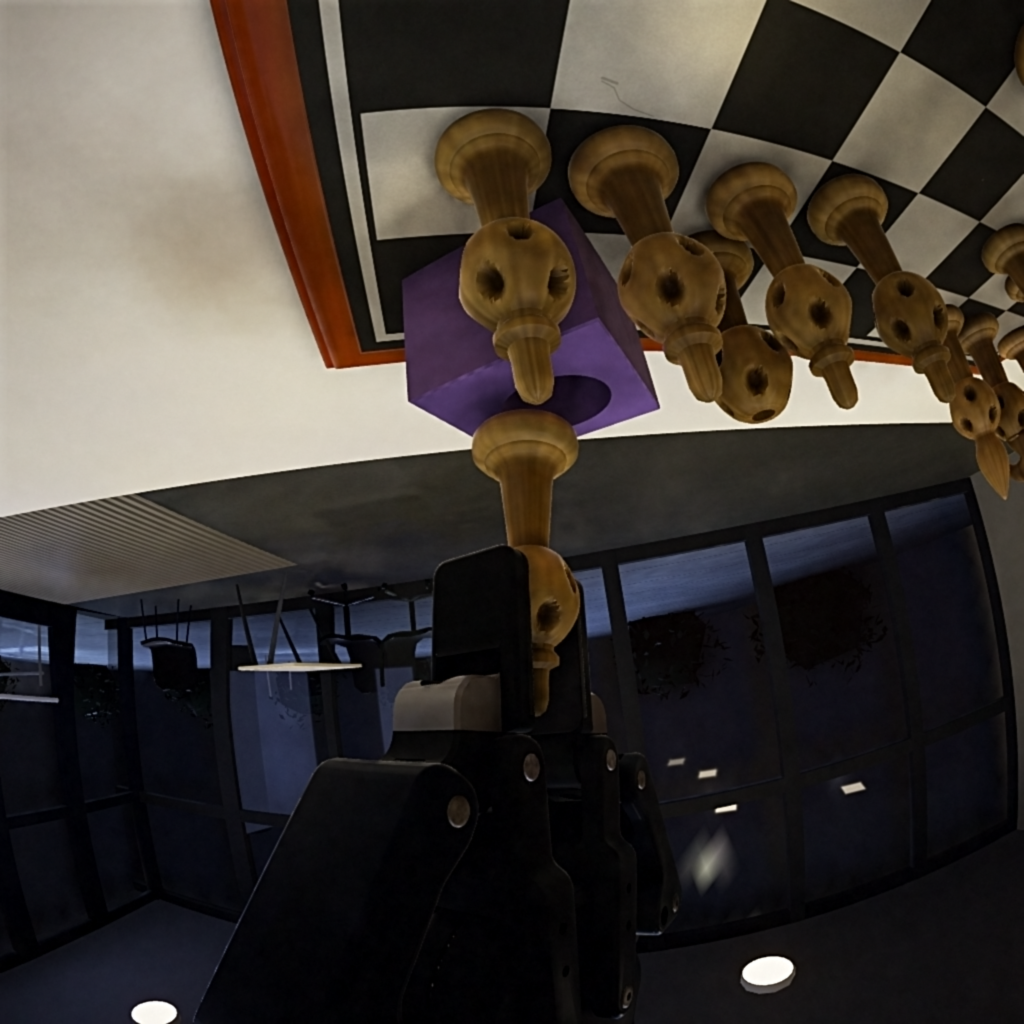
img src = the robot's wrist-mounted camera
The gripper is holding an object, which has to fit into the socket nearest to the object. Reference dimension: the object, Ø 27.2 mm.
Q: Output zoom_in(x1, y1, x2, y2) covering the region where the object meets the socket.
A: zoom_in(380, 270, 740, 630)
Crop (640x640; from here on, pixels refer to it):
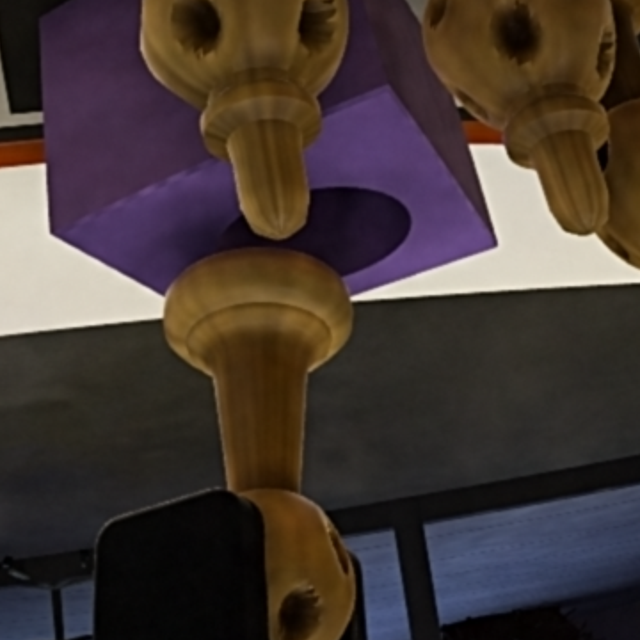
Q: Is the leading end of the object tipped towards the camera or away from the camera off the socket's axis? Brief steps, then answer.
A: If it were straight, the object would be seen about 65° from end-on
It's seen about 56° from end-on
Its tail end leans 65 - 56 = 9° towards the camera, so its leading end points away from the camera
=> Away
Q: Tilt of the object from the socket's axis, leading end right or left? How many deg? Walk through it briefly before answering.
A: Leading end at [257, 299]
30 mm back along its center line: [264, 492]
If it were straight, that would be at [289, 500]
The difference has a component of 21.9 px left
At about 7.54 px/mm, that's 21.9 / 7.54 = 2.9 mm
Its tail end leans asin(2.9 / 30) = 6° that way, so its leading end points right
=> Right, 6°
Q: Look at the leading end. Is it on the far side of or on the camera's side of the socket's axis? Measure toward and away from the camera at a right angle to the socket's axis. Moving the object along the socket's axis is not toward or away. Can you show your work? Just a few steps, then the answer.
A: Leading end at [257, 299], socket at [314, 240]
Gap along the axis ≈ 9.7 mm
Pushed straight in, it lands at [247, 242]
Its miss has a component of 10.0 px towards the camera
Scale that way ≈ 3.12 px/mm
Offset = 10.0 / 3.12 = 3.2 mm
=> Camera's side
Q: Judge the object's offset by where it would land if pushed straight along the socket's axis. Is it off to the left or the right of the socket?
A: left
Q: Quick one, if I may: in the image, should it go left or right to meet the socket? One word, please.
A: right
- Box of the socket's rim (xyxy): [215, 186, 410, 285]
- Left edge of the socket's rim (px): [216, 258]
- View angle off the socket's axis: 62°
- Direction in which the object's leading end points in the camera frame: [-0.02, -0.90, 0.44]
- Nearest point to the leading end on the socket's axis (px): [325, 296]
